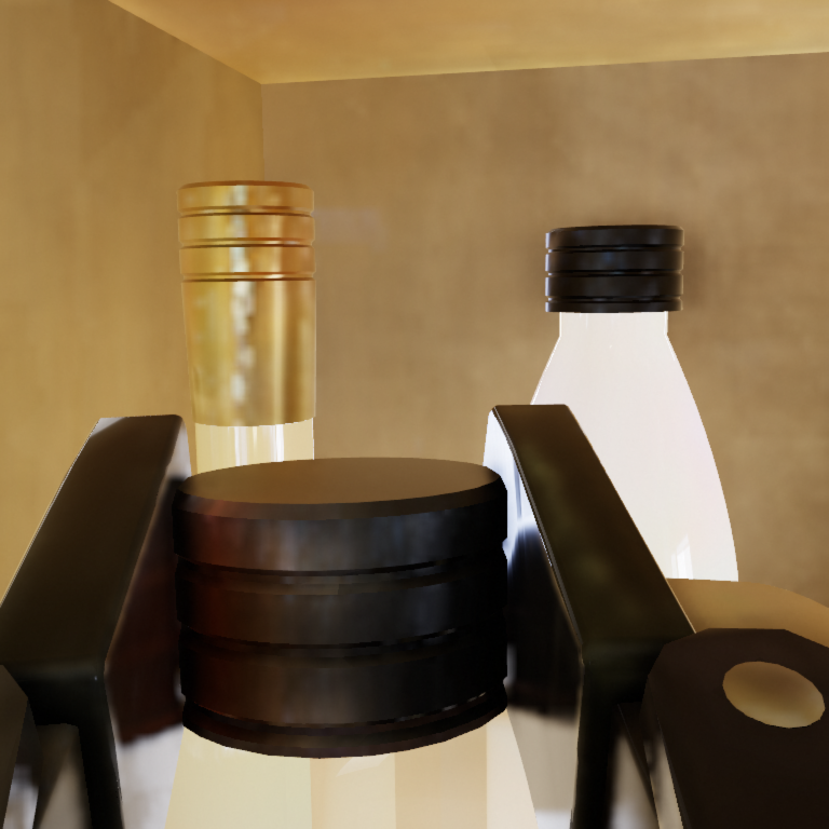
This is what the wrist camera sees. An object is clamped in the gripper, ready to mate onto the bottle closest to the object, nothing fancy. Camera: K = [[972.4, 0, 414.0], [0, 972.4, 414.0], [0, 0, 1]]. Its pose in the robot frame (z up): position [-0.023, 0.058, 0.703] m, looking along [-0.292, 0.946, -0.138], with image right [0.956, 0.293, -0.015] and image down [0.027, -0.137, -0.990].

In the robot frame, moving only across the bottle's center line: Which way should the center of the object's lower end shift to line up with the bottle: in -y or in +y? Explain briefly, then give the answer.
Move right ≈ 9.2 mm, along [0.95, 0.32, 0.00]
Move away from the camera ≈ 0.0 mm, along [-0.32, 0.95, 0.00]
y: 9.2 × 0.32 + 0.0 × 0.95 = 2.9 mm
So: +y
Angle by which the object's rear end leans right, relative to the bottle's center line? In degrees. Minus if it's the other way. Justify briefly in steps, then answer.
Bottom at [346, 688]
10 mm back along its center line: [342, 577]
If it were straight, that would be at [343, 579]
The difference has a component of 0.8 px left
At about 11.47 px/mm, that's 0.8 / 11.47 = 0.1 mm
Its rear end leans asin(0.1 / 10) = 1° that way, so its bottom points right
So: -1
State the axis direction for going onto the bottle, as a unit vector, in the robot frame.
[0.00, 0.00, -1.00]
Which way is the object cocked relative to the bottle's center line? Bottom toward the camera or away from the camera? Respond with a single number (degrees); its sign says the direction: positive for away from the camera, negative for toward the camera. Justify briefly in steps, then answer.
If it were straight, the object would be seen about 66° from end-on
It's seen about 70° from end-on
Its rear end leans 70 - 66 = 4° away from the camera, so its bottom points toward the camera
So: -4
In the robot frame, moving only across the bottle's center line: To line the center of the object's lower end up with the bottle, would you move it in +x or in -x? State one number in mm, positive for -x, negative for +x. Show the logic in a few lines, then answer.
Move right ≈ 9.2 mm, along [0.95, 0.32, 0.00]
Move away from the camera ≈ 0.0 mm, along [-0.32, 0.95, 0.00]
x: 9.2 × 0.95 + 0.0 × -0.32 = 8.7 mm
So: -8.7
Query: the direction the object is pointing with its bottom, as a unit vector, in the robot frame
[0.03, -0.06, -1.00]
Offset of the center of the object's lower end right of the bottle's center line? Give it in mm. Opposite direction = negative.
-9.2
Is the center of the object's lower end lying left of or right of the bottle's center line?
left
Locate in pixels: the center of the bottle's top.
[450, 743]
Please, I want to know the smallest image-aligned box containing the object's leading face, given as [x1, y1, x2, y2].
[173, 637, 514, 761]
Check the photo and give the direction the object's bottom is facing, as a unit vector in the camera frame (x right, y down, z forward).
[0.02, 1.00, 0.08]
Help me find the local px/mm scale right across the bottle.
11.2
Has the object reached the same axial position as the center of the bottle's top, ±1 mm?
no
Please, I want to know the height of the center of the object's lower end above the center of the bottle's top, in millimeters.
5.4 mm
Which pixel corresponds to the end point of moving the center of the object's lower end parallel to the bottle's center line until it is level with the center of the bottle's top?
[347, 746]
